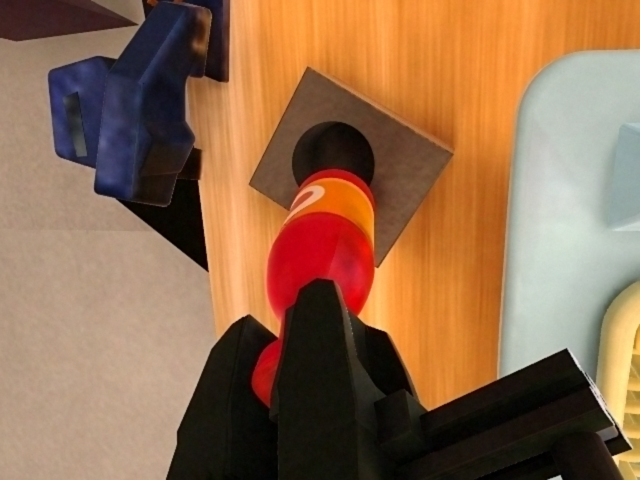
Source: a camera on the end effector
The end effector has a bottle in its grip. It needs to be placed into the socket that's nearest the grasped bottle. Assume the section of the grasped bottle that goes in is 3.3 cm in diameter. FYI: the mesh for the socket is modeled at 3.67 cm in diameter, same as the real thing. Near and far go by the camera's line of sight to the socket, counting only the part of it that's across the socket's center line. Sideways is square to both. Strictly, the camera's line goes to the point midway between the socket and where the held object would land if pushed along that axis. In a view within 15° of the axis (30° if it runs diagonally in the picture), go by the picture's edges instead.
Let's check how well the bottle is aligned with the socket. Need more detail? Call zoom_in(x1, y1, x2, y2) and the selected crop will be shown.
zoom_in(190, 50, 450, 310)
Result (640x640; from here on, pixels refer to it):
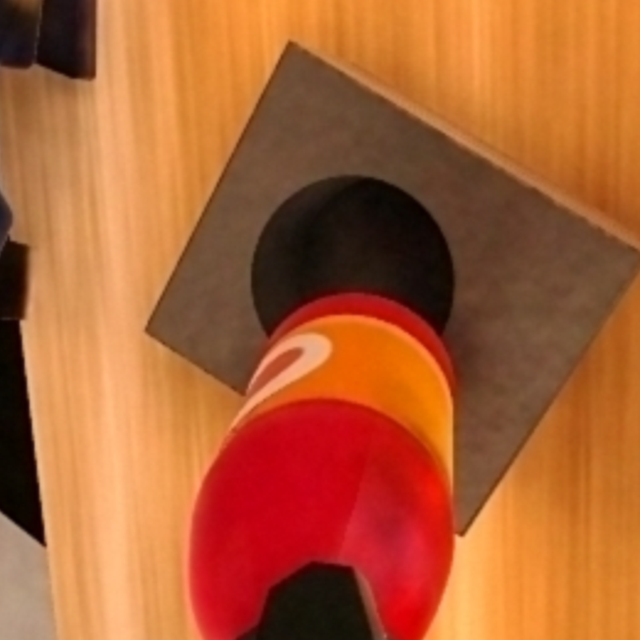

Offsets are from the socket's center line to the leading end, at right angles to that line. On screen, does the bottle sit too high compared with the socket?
No

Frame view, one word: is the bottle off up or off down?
down

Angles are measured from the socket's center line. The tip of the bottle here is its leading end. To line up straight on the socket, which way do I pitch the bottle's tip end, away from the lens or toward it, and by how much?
Toward the lens, 4°

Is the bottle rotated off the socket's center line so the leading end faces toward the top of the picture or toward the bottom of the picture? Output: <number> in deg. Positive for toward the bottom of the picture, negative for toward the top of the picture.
-14
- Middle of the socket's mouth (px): x=350, y=283
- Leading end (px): x=356, y=385
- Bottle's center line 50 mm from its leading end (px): x=325, y=523
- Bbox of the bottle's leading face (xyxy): [259, 291, 454, 473]
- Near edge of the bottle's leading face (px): x=442, y=341
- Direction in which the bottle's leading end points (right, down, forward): [0.11, -0.42, 0.90]
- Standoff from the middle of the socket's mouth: 10.9 mm
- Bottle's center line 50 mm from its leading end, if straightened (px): x=257, y=453
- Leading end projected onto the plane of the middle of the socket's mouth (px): x=371, y=375
